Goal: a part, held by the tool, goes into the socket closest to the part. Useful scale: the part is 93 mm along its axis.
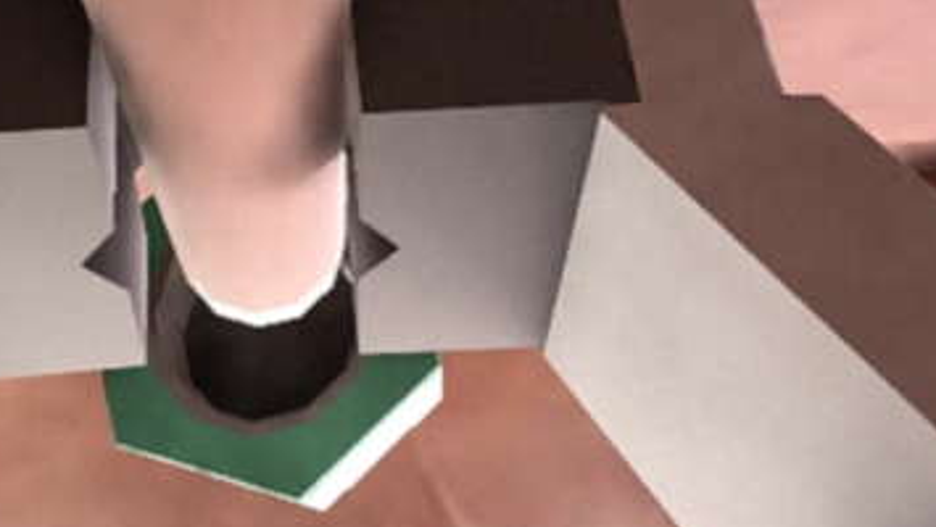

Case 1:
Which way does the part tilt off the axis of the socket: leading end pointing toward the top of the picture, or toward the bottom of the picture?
Up
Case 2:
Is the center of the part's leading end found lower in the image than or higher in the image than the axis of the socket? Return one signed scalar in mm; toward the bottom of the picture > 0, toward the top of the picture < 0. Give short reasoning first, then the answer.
Leading end at (262, 241), socket at (257, 312)
Gap along the axis ≈ 18.2 mm
Pushed straight in, it lands at (287, 284)
Its miss has a component of 27.2 px toward the top of the picture
Scale that way ≈ 11.93 px/mm
Offset = 27.2 / 11.93 = 2.3 mm
So: -2.3
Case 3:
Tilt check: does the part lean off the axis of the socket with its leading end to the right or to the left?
Left
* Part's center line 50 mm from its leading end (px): (222, 92)
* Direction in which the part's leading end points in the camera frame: [-0.02, 0.15, 0.99]
